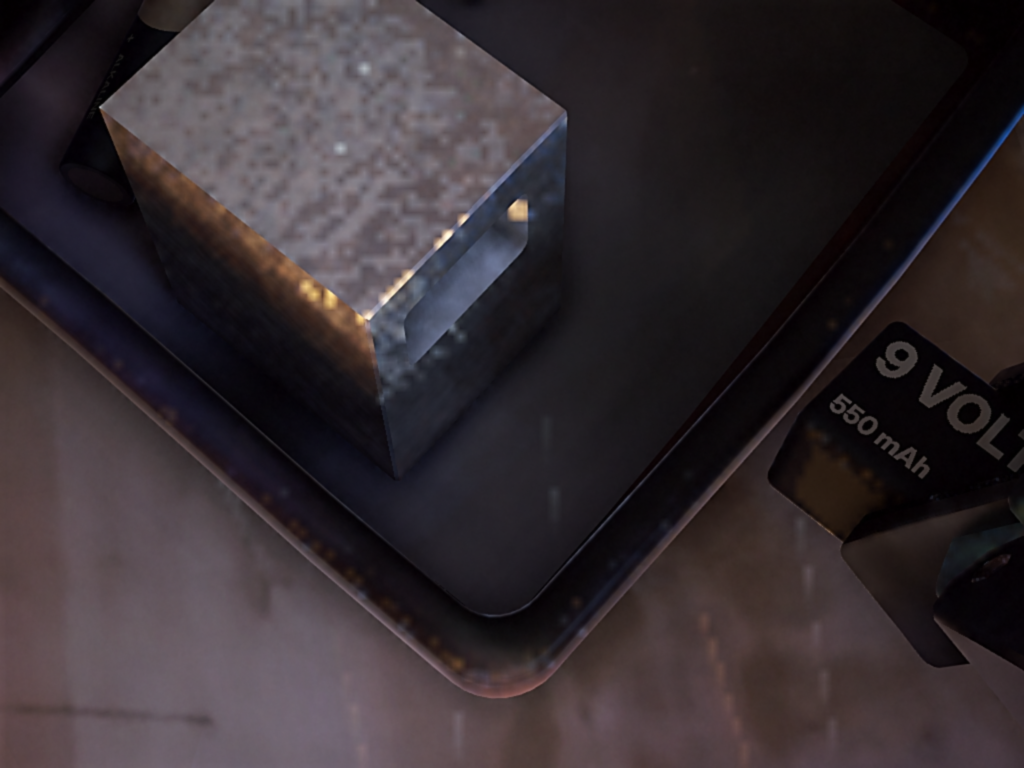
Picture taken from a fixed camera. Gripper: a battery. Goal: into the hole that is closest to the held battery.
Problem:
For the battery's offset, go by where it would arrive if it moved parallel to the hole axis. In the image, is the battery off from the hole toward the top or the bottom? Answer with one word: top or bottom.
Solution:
top

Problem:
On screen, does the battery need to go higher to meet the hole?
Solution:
No

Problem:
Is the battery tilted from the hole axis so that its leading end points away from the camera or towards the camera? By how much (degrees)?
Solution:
1.4° away

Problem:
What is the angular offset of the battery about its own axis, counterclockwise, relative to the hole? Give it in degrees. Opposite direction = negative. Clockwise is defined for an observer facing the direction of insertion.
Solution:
-17.7

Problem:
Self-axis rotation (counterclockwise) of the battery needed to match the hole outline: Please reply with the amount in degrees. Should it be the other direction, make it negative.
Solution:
+17.7

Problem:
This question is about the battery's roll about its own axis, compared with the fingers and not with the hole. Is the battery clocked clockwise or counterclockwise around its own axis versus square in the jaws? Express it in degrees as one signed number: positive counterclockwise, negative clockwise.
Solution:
-5.6
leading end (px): (828, 397)
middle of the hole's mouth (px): (467, 280)
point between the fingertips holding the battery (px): (963, 518)
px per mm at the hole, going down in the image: 6.8
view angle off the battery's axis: 81.4°
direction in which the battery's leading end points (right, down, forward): [-0.75, -0.60, 0.28]

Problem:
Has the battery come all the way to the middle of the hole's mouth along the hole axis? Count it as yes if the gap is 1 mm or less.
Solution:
no
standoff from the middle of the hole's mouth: 52 mm
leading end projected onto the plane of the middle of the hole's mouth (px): (540, 181)
